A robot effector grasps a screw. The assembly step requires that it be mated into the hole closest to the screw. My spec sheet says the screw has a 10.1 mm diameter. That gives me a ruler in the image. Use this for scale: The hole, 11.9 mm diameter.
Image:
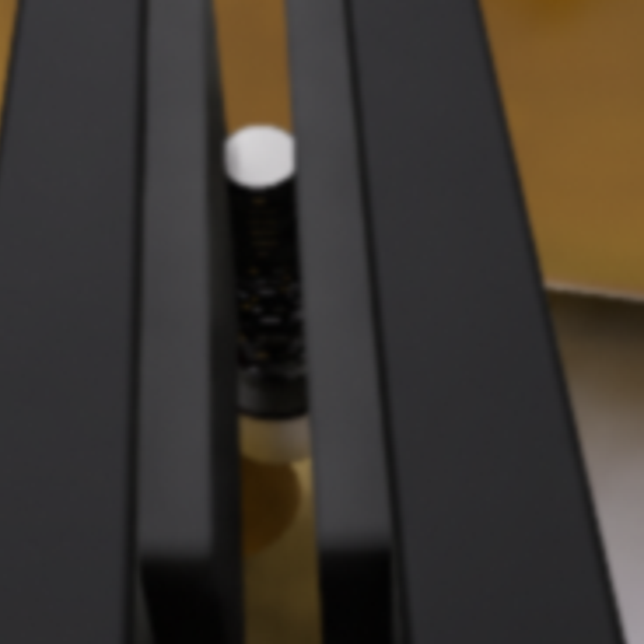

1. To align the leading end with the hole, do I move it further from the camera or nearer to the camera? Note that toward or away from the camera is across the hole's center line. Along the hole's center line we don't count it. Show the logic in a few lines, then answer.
Leading end at [279, 402], hole at [219, 496]
Gap along the axis ≈ 9.8 mm
Pushed straight in, it lands at [290, 507]
Its miss has a component of 19.7 px nearer to the camera
Scale that way ≈ 10.58 px/mm
Offset = 19.7 / 10.58 = 1.9 mm
So: Further

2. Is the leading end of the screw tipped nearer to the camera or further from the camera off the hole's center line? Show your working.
Leading end at [279, 402]
20 mm back along its center line: [264, 219]
If it were straight, that would be at [254, 164]
The difference has a component of 47.1 px nearer to the camera
At about 9.4 px/mm, that's 47.1 / 9.4 = 5.0 mm
Its upper end leans asin(5.0 / 20) = 14° that way, so its leading end points further from the camera
So: Further

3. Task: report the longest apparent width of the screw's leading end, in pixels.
144

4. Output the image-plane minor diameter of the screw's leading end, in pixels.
127

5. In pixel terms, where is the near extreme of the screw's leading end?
[287, 468]

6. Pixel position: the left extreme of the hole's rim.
[138, 506]

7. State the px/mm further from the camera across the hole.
10.4

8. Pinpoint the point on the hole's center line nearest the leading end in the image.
[206, 392]

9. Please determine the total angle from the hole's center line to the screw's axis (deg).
15
